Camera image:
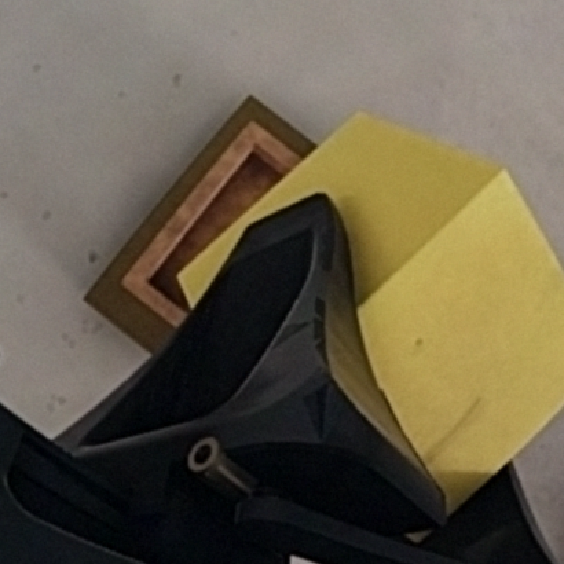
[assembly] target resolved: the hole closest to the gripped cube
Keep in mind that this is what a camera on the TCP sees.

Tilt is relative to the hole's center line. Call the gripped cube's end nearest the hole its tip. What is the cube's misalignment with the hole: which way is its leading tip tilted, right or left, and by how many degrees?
Left, 12 degrees
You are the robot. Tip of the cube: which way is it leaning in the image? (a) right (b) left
b
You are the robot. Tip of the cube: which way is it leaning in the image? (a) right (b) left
b
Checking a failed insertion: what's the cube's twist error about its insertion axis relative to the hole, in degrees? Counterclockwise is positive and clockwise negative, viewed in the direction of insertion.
-8°
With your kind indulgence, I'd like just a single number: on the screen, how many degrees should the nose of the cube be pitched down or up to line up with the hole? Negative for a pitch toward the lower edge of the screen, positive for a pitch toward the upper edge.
-28°
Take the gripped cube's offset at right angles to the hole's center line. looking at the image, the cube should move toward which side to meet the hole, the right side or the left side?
the left side
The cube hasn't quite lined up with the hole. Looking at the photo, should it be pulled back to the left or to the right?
It should be pulled back to the left.
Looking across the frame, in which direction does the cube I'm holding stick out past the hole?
To the right.
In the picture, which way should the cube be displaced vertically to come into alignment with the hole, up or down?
Up
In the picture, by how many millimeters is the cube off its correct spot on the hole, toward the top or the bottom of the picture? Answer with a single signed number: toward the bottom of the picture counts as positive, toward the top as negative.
+7.3 mm
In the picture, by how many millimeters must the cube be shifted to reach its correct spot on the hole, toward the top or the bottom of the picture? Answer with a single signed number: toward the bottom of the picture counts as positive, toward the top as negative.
-7.3 mm
